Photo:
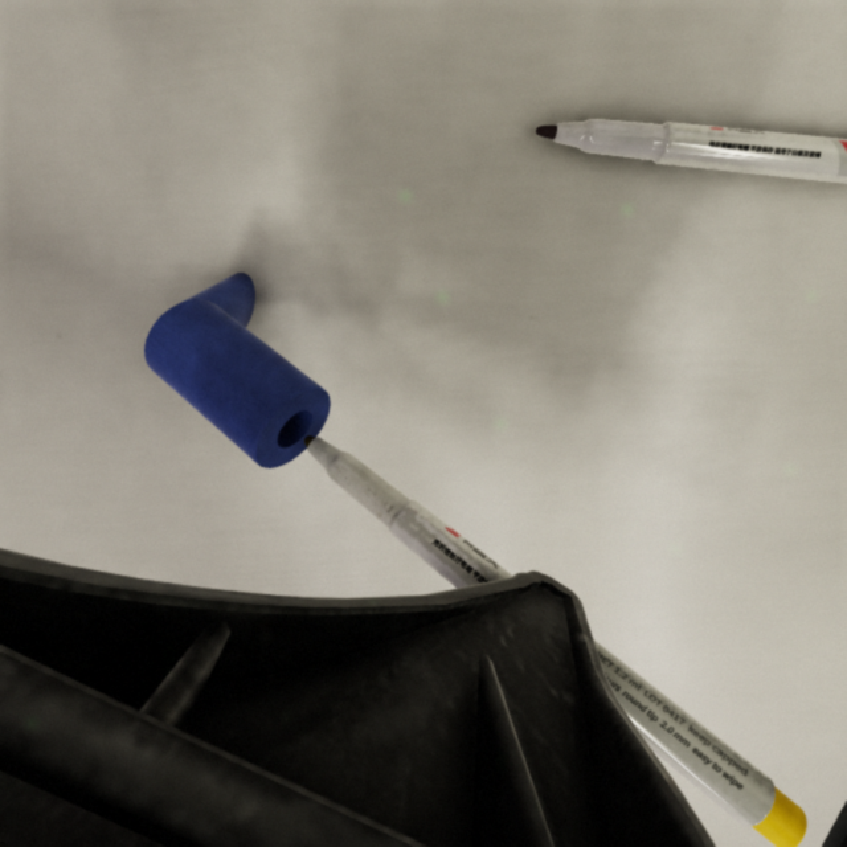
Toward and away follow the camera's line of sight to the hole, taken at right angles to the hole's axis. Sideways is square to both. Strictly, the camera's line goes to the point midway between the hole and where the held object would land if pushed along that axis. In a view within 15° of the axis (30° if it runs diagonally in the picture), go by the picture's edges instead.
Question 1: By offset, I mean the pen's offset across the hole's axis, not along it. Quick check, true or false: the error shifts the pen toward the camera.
False
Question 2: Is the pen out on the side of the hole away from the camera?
Yes
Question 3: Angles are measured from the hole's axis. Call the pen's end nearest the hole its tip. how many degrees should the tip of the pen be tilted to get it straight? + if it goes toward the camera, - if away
-5.0°
